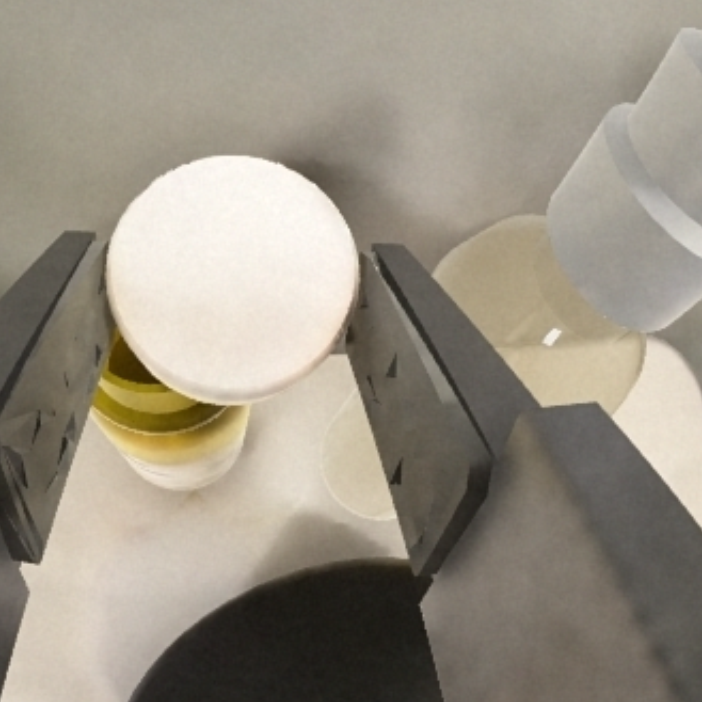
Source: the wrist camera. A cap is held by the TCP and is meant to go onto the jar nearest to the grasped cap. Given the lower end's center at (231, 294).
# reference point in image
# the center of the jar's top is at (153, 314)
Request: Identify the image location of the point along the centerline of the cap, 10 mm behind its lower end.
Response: (232, 273)

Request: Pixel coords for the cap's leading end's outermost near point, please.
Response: (244, 405)

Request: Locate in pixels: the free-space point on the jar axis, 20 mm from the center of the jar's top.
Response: (137, 239)

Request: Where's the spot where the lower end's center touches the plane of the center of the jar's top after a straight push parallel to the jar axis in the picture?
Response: (230, 317)

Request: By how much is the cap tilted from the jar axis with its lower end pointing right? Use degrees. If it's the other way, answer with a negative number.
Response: 2

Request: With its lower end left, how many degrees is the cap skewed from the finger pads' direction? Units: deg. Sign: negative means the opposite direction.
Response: 0

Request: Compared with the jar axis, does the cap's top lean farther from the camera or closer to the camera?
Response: Closer

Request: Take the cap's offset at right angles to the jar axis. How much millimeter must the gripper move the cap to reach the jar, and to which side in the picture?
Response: 11.7 mm to the left

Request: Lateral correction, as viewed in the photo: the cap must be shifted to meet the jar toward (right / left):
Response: Left

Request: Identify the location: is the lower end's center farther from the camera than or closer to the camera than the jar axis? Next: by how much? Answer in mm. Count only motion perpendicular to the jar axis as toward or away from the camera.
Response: Closer, 1.8 mm

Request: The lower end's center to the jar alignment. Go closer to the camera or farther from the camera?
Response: Farther
